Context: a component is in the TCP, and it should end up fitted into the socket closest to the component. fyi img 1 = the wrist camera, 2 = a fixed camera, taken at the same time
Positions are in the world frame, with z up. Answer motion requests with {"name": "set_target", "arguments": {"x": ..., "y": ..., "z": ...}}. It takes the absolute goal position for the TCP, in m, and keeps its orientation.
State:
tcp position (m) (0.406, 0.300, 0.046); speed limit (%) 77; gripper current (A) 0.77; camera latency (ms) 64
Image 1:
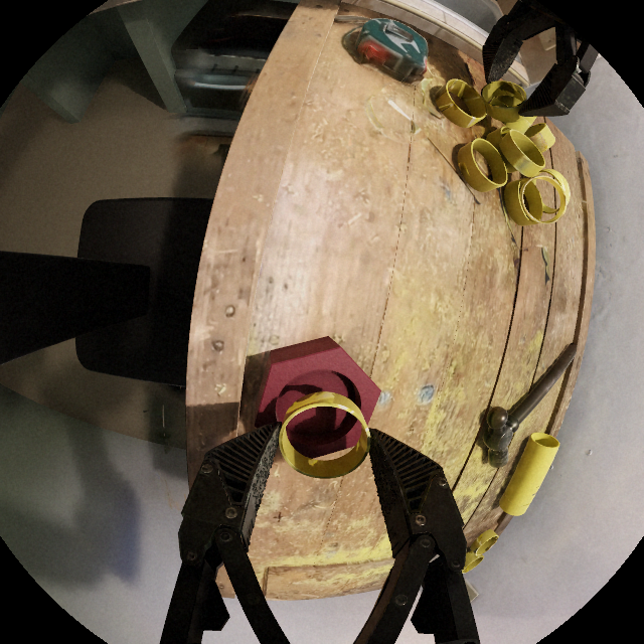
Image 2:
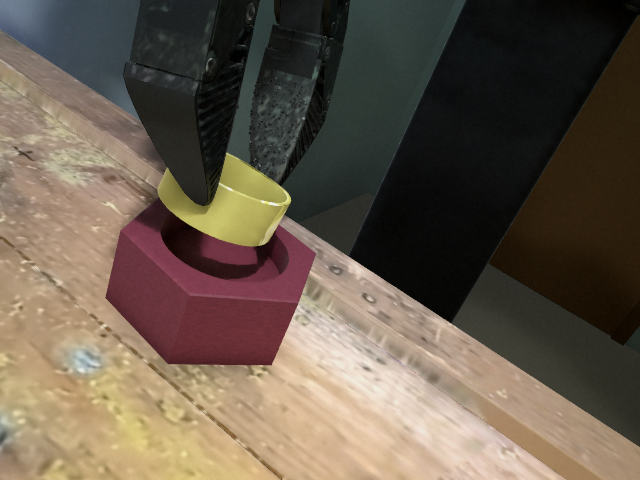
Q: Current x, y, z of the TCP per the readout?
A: (0.406, 0.300, 0.046)
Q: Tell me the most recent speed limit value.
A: 77%
